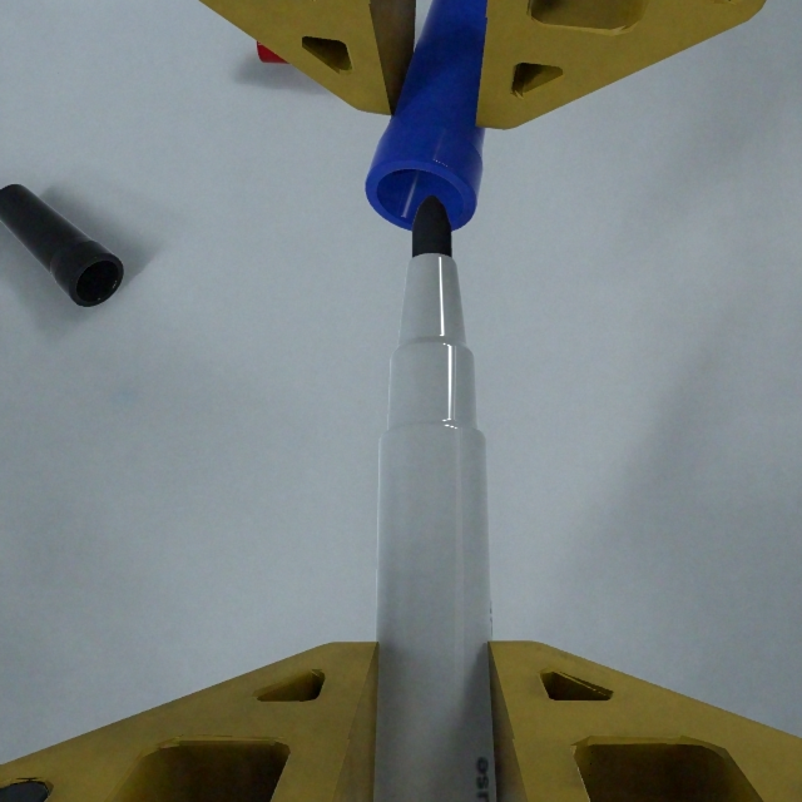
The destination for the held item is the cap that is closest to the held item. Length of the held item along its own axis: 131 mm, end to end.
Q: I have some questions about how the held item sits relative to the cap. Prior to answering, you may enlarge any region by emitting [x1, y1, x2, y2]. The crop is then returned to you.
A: [210, 10, 620, 420]
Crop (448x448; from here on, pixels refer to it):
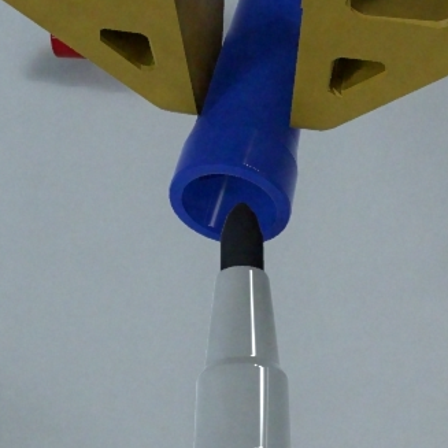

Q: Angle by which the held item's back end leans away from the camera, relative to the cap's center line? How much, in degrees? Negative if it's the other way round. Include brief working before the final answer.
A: If it were straight, the held item would be seen about 52° from end-on
It's seen about 59° from end-on
Its back end leans 59 - 52 = 7° farther from the camera, so its leading end points closer to the camera
Answer: 7

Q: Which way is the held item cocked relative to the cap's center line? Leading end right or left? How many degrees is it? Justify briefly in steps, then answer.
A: Leading end at [241, 204]
20 mm back along its center line: [242, 380]
If it were straight, that would be at [202, 365]
The difference has a component of 43.4 px right
At about 10.1 px/mm, that's 43.4 / 10.1 = 4.3 mm
Its back end leans asin(4.3 / 20) = 12° that way, so its leading end points left
Answer: 12 degrees left

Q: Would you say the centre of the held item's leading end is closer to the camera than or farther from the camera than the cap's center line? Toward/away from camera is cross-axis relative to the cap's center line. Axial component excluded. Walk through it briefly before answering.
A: Leading end at [241, 204], cap at [228, 207]
Gap along the axis ≈ 2.7 mm
Pushed straight in, it lands at [246, 184]
Its miss has a component of 26.5 px closer to the camera
Scale that way ≈ 5.79 px/mm
Offset = 26.5 / 5.79 = 4.6 mm
Answer: Closer

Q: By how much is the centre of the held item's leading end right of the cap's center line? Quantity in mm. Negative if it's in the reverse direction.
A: 1.3

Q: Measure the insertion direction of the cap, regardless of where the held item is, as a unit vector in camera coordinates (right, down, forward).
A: [0.21, -0.88, 0.43]

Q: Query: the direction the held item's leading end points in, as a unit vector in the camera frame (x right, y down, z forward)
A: [0.01, -0.95, 0.32]
